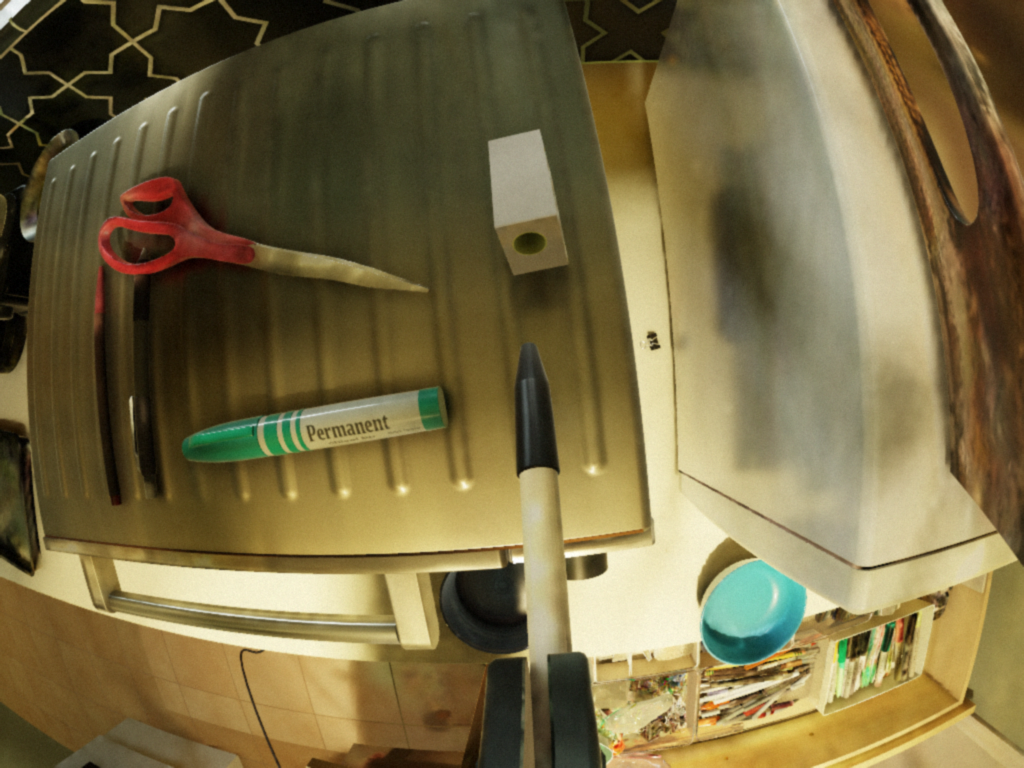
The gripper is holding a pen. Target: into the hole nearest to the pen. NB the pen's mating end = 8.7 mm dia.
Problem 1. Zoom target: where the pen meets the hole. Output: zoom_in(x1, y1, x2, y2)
zoom_in(350, 140, 720, 510)
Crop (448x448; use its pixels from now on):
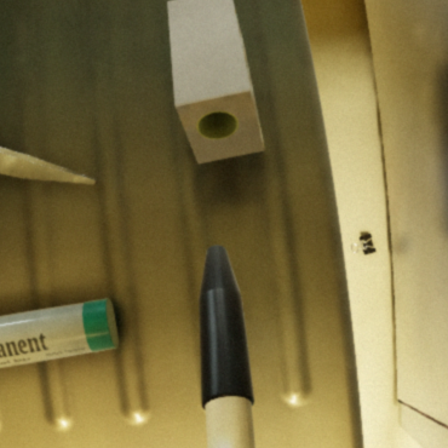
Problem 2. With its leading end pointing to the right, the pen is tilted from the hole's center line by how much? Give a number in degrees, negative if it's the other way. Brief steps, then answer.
Leading end at [216, 250]
30 mm back along its center line: [226, 385]
If it were straight, that would be at [230, 392]
The difference has a component of 2.8 px to the left
At about 5.61 px/mm, that's 2.8 / 5.61 = 0.5 mm
Its tail end leans asin(0.5 / 30) = 1° that way, so its leading end points to the right
Answer: 1
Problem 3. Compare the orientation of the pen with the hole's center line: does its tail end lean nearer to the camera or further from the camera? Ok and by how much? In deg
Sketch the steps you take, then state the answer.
If it were straight, the pen would be seen about 59° from end-on
It's seen about 52° from end-on
Its tail end leans 59 - 52 = 7° nearer to the camera, so its leading end points further from the camera
Answer: 7° nearer
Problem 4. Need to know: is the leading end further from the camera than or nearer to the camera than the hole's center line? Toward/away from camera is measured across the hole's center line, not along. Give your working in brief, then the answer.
Leading end at [216, 250], hole at [217, 125]
Gap along the axis ≈ 38.7 mm
Pushed straight in, it lands at [201, 113]
Its miss has a component of 14.3 px nearer to the camera
Scale that way ≈ 2.8 px/mm
Offset = 14.3 / 2.8 = 5.1 mm
Answer: Nearer
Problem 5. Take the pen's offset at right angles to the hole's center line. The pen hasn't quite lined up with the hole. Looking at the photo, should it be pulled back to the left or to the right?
It should be pulled back to the right.
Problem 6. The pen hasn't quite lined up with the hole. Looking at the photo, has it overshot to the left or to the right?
It has overshot to the left.
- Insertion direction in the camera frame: [-0.07, -0.89, 0.45]
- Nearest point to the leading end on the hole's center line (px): [234, 260]
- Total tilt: 7°
